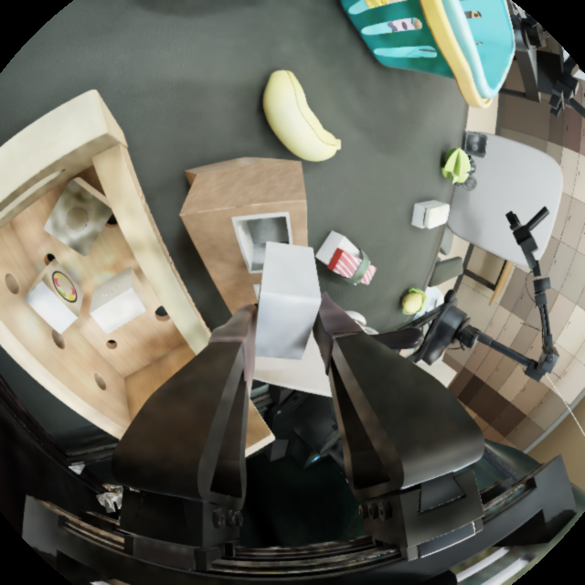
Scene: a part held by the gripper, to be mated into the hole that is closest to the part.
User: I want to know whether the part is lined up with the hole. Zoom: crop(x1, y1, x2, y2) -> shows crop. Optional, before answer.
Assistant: crop(190, 180, 410, 400)
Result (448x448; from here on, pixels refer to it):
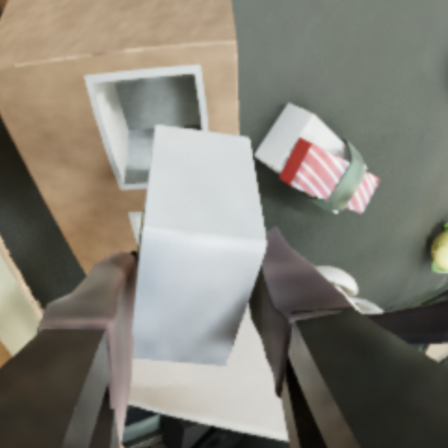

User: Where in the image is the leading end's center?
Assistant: [190, 193]

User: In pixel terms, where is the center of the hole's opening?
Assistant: [154, 135]

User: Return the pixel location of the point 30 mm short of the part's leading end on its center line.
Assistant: [189, 283]

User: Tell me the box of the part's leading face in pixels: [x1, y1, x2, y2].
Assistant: [140, 121, 249, 253]

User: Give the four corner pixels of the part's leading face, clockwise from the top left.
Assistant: [155, 121], [249, 134], [218, 253], [140, 244]

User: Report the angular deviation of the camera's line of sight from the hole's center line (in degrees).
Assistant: 47 deg

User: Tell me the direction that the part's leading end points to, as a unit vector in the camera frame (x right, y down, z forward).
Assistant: [-0.02, -0.65, 0.76]

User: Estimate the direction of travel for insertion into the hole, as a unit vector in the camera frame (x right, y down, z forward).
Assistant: [-0.04, -0.84, 0.53]

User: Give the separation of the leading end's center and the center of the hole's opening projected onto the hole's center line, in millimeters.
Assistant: 19.4 mm

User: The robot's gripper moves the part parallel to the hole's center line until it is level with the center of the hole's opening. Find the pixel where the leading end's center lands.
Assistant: [188, 135]

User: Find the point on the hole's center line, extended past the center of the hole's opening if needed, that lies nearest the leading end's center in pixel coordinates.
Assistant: [152, 193]

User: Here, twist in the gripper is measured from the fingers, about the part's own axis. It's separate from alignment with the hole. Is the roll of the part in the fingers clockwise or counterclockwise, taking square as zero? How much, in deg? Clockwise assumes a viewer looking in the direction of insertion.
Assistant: clockwise, 10 deg

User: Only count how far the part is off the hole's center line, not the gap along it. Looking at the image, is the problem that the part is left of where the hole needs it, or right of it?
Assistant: It's right of it.

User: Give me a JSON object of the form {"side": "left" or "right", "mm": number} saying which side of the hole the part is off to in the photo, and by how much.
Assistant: {"side": "right", "mm": 9.1}

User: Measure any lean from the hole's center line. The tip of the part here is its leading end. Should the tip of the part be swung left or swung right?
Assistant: It should be swung left.

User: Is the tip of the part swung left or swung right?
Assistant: It's swung right.

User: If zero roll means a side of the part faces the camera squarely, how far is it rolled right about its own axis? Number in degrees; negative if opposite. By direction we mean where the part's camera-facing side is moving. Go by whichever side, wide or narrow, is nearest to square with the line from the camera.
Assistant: 8

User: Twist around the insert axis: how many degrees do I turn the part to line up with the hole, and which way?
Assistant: 14°, counterclockwise

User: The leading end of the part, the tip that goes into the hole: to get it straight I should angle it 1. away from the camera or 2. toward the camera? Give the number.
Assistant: 2

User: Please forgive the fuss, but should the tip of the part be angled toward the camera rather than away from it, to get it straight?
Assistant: Yes
